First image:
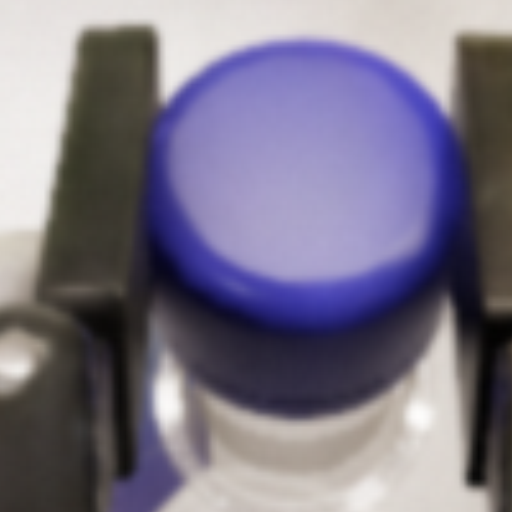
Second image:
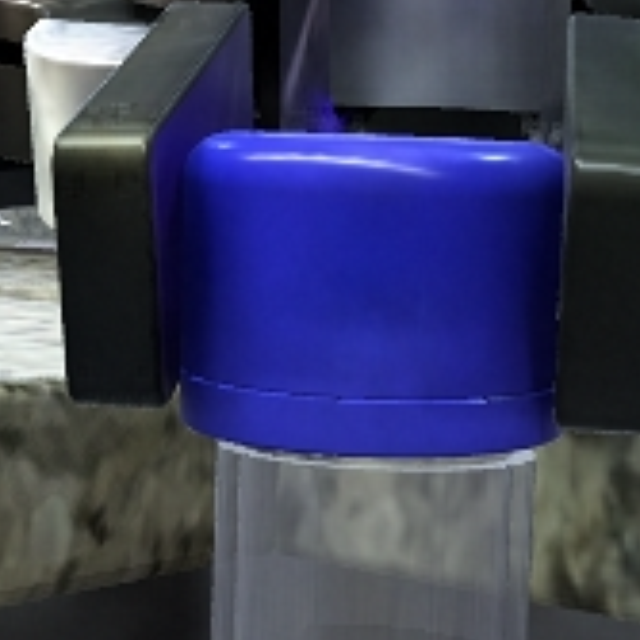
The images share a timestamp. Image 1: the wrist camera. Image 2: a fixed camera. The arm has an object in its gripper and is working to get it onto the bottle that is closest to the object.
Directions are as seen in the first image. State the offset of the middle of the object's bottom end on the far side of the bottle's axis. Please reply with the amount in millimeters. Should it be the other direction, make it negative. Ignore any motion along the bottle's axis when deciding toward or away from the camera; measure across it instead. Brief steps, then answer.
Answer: The first image: bottom at [299, 274], bottle at [298, 311]
The second image: bottom at [374, 422], bottle at [377, 447]
Let g be the gap along the axis, d the offset away from the first image's camera, and s the offset to the right in the first image
s ≈ 0.1 mm
In the first image it looks 3.6 mm out along the axis: 0.37 g + 0.93 d = 3.6
In the second image it looks 1.9 mm out along the axis: 0.99 g - 0.13 d + 0.01 s = 1.9
Solving: g = 2.3 mm, d = 3.0 mm
Answer: 3.0
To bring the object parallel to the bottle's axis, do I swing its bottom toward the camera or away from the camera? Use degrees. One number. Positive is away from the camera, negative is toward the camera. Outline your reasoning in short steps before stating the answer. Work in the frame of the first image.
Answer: Bottom at [299, 274]
20 mm back along its center line: [303, 173]
If it were straight, that would be at [301, 185]
The difference has a component of 11.8 px away from the camera
At about 10.1 px/mm, that's 11.8 / 10.1 = 1.2 mm
Its top leans asin(1.2 / 20) = 3° that way, so its bottom points toward the camera
Answer: 3
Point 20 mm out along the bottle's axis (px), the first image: [299, 226]
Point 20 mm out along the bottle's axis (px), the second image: [389, 196]
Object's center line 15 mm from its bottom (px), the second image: [380, 231]
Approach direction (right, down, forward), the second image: [-0.05, 1.00, 0.07]
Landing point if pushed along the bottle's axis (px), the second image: [372, 451]
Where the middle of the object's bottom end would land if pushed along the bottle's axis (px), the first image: [299, 283]
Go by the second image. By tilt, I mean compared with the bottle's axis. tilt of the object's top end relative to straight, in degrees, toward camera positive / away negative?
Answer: +3°
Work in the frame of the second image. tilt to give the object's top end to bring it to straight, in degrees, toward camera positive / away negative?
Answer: -3°
